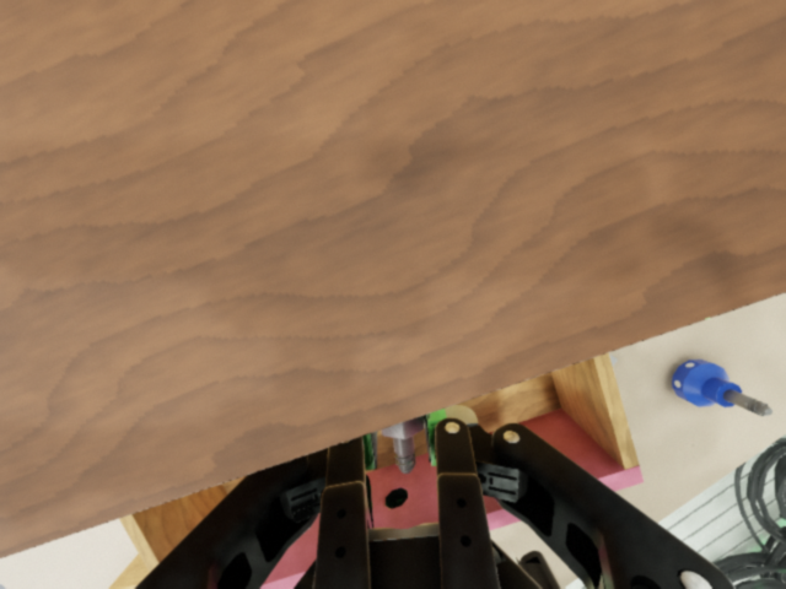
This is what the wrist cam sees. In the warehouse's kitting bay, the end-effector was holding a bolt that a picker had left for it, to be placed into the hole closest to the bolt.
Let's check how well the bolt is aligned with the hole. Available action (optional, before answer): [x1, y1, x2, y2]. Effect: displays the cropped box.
[350, 380, 480, 510]
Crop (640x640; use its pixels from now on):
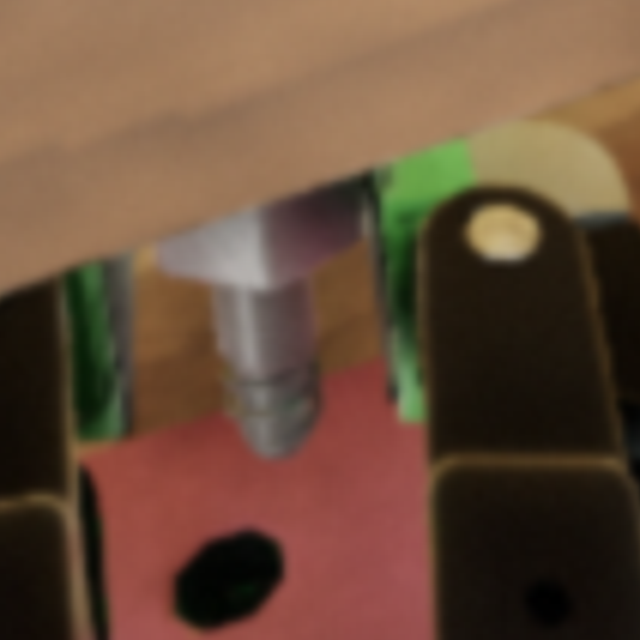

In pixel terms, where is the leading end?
(279, 442)

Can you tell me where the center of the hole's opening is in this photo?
(225, 572)

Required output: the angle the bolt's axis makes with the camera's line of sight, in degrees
52.1

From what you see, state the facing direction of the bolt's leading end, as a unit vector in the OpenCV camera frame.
[0.11, 0.98, 0.16]

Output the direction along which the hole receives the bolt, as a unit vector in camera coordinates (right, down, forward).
[0.34, 0.93, 0.15]

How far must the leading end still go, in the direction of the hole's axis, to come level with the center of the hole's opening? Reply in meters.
0.0090 m

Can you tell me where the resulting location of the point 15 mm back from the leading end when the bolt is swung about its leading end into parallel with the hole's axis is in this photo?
(227, 312)

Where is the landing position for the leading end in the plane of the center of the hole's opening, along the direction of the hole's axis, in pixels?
(309, 519)

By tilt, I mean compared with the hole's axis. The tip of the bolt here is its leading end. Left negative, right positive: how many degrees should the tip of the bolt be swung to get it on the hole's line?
13.6°

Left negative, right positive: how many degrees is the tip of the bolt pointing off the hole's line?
-13.6°

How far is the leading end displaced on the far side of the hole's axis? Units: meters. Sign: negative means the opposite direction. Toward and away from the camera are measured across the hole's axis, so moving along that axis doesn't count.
0.0009

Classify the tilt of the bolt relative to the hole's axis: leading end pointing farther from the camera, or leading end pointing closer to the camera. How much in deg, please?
3.6° farther

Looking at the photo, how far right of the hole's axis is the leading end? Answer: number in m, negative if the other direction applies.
0.0095

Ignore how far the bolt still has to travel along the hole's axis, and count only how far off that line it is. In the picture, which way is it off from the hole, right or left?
right
